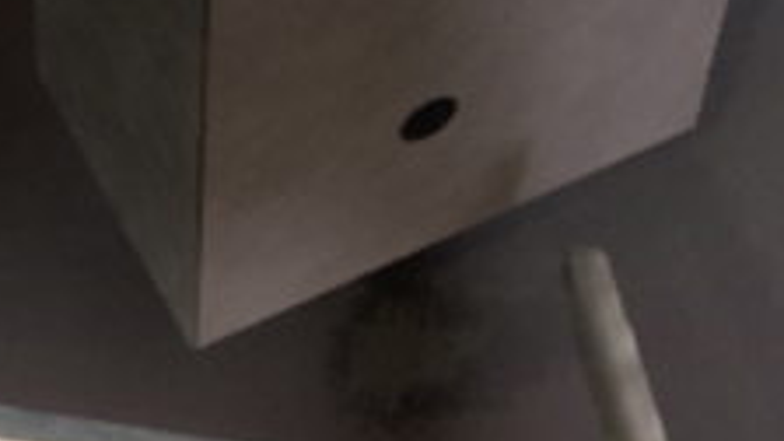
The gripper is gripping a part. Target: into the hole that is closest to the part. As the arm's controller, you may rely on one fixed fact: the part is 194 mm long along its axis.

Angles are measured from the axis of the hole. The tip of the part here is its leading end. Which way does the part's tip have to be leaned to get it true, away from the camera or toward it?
Toward
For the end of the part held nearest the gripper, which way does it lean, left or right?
left
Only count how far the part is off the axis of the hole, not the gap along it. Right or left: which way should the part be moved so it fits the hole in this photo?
left
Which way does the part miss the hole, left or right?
right
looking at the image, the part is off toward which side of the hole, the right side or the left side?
the right side
